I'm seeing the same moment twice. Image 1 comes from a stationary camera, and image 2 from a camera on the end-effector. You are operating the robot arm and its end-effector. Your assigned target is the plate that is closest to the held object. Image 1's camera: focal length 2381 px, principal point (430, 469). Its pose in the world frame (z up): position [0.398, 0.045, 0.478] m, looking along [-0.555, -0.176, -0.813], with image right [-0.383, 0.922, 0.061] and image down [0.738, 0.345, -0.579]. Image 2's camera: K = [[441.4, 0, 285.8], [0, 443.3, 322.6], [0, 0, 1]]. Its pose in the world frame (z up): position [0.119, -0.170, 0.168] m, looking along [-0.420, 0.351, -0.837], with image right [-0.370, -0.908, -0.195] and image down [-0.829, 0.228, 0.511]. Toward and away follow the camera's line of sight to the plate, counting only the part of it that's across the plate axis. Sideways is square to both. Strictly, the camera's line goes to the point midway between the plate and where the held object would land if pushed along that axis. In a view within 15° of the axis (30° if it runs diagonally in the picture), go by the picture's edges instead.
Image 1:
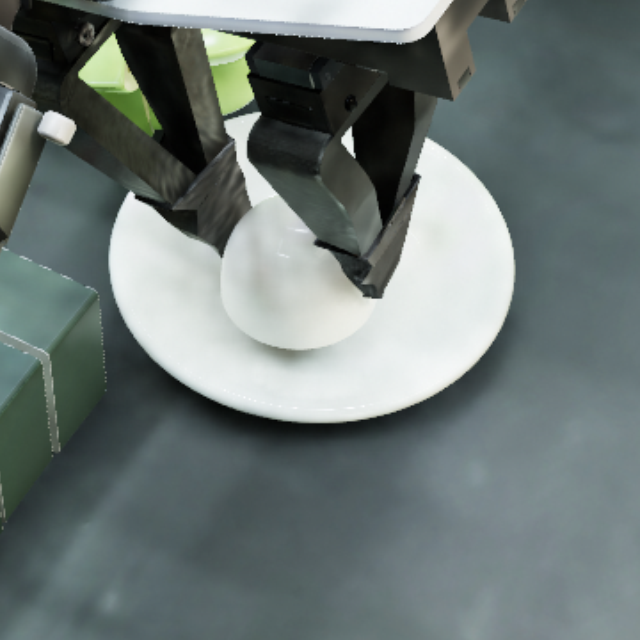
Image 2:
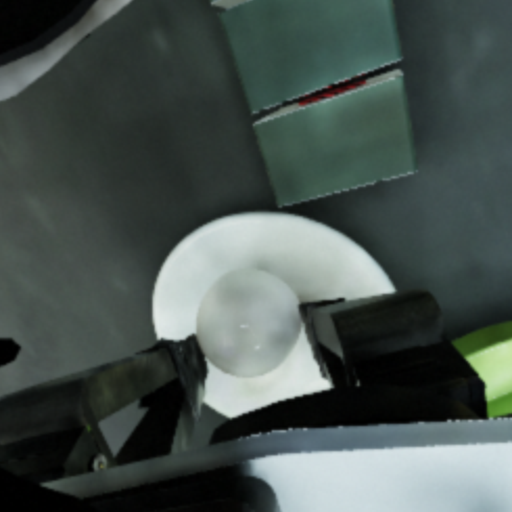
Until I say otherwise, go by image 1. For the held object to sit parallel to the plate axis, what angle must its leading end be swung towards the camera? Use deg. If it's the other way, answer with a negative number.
-1
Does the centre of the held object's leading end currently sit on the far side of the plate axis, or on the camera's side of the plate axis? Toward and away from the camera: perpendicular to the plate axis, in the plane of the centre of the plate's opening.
Camera's side
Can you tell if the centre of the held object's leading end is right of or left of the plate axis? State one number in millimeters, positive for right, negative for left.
-3.5
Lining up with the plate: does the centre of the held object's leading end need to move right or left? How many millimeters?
Right, 3.5 mm
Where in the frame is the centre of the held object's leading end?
(299, 291)
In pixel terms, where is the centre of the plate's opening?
(314, 255)
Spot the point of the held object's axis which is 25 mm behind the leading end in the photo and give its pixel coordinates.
(298, 221)
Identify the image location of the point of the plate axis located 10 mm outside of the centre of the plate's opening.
(315, 228)
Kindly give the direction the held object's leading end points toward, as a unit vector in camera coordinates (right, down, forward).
[-0.04, 0.60, 0.80]
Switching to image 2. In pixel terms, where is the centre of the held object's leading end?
(253, 314)
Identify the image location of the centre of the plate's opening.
(271, 340)
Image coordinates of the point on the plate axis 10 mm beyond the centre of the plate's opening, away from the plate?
(265, 354)
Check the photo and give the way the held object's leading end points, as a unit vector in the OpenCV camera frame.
[0.16, -0.51, 0.84]
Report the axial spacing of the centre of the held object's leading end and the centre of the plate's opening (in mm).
1.5 mm
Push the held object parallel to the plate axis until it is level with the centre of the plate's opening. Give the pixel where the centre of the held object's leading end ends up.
(254, 312)
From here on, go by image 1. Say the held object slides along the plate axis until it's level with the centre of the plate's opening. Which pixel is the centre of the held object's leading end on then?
(299, 295)
